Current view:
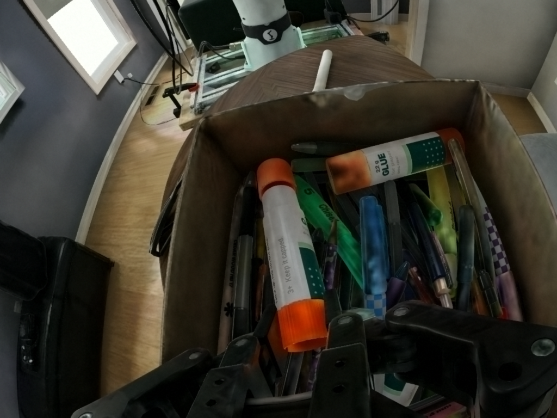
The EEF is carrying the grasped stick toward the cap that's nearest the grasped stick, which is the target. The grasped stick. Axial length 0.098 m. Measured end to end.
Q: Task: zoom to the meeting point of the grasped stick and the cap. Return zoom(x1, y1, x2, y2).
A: zoom(190, 160, 350, 320)
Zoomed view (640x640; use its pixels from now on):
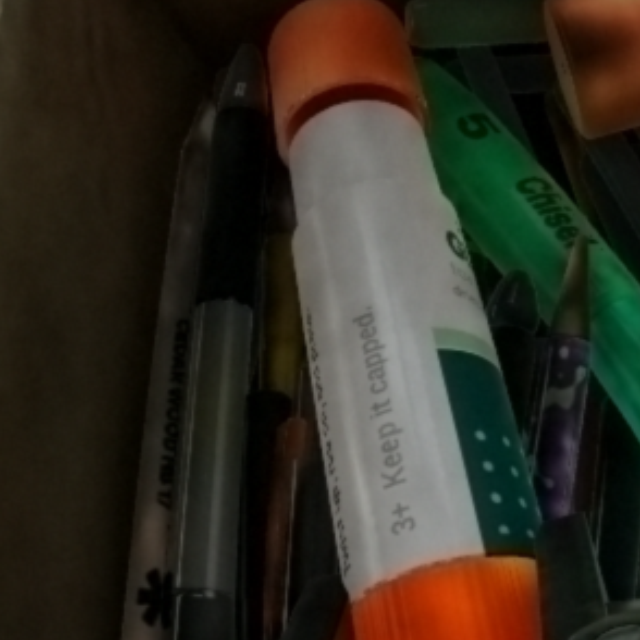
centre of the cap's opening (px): (354, 136)
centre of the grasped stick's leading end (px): (357, 152)
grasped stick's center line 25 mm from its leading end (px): (381, 265)
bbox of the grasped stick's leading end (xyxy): [288, 100, 425, 200]
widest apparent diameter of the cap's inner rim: 141 px
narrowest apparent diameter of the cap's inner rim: 100 px
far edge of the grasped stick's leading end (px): (366, 198)
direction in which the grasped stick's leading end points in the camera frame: [-0.15, -0.72, 0.68]
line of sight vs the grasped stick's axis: 45°
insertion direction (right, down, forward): [-0.13, -0.72, 0.68]
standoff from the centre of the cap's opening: 0.22 cm
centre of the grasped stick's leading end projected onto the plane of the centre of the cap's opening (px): (355, 143)
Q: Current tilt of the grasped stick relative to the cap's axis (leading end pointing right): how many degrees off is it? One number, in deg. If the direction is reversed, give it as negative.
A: -1
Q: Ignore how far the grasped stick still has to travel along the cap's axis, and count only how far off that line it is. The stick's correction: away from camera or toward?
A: Toward the camera.
